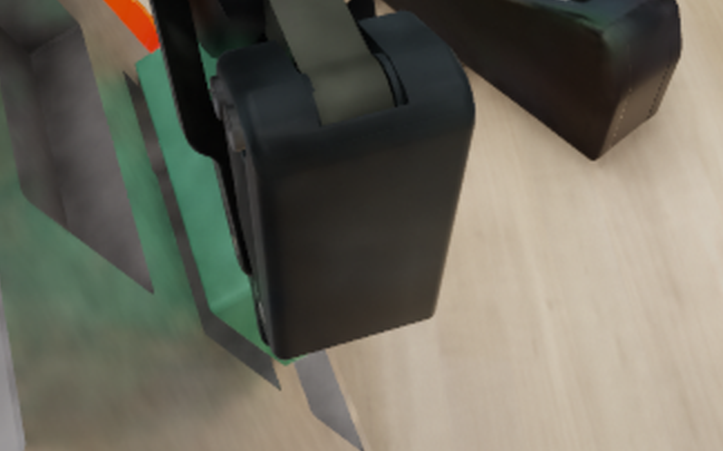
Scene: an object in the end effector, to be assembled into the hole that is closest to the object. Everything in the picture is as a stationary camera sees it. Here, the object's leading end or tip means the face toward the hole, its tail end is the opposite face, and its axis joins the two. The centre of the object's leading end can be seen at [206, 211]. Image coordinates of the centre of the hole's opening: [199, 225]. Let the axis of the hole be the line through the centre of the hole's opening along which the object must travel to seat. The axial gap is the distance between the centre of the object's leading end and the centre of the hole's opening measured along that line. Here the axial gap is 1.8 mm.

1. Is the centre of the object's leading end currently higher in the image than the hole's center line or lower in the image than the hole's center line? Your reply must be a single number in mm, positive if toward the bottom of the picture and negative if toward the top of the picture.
-2.2
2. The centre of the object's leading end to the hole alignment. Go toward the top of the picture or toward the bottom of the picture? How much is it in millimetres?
Down, 2.2 mm
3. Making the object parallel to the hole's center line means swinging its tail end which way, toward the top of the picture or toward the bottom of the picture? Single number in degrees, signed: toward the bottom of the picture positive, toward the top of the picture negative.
1
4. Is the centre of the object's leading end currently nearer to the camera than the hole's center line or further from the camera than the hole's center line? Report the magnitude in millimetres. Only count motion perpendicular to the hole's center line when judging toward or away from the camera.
Further, 4.9 mm
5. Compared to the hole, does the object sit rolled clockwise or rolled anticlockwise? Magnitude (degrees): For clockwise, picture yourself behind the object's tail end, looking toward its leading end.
Anticlockwise, 1°
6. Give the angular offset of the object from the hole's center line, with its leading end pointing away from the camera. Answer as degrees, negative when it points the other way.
1
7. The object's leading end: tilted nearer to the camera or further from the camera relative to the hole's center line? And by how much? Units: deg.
Further, 1°
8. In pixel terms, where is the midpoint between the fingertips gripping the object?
[260, 208]
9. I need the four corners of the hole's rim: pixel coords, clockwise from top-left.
[121, 68], [198, 150], [282, 392], [201, 331]
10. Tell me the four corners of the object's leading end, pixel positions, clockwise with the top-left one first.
[129, 62], [204, 137], [286, 368], [208, 313]
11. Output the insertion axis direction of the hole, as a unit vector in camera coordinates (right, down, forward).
[-0.87, 0.48, 0.16]
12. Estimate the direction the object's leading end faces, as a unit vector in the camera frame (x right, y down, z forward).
[-0.86, 0.48, 0.18]
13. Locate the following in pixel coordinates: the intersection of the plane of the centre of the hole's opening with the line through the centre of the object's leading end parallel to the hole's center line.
[199, 215]
